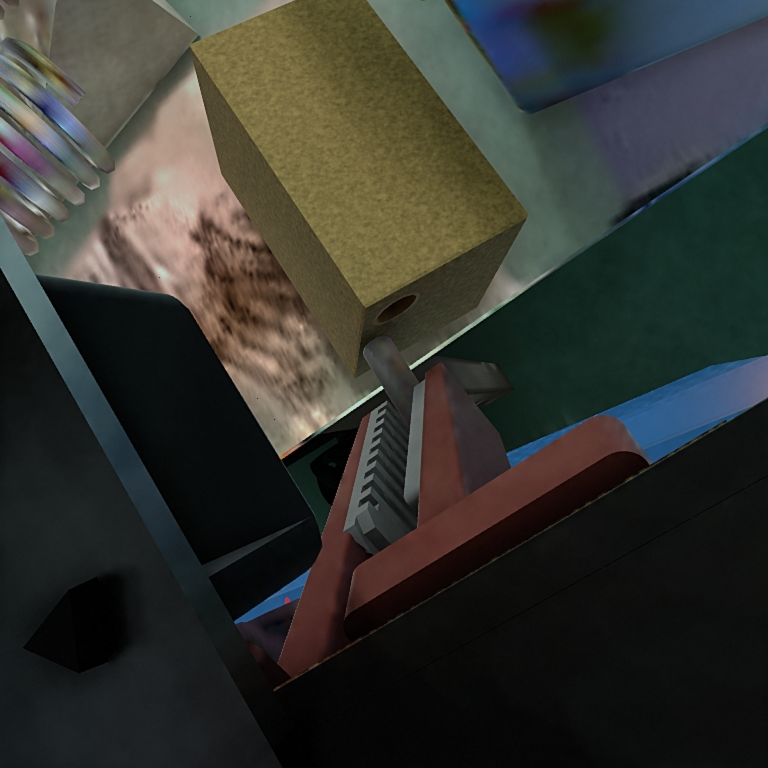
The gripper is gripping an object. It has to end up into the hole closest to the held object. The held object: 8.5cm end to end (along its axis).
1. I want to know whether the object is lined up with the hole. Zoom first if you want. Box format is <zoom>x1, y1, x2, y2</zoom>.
<zoom>250, 250, 430, 430</zoom>
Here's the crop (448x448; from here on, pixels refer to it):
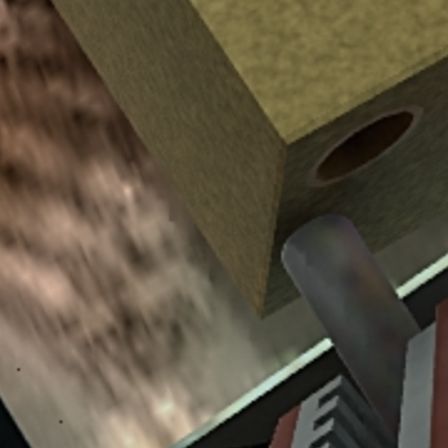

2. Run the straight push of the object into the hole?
No. Move the object 7 mm to the right and 7 mm toward the viewer. Then guide it straight in.
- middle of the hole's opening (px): (364, 146)
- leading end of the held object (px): (305, 226)
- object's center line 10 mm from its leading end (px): (374, 328)
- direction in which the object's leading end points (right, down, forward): [-0.55, -0.81, 0.19]
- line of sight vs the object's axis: 75°

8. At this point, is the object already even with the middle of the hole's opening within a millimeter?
yes
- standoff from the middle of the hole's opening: 1 mm
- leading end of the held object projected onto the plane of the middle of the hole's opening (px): (300, 219)
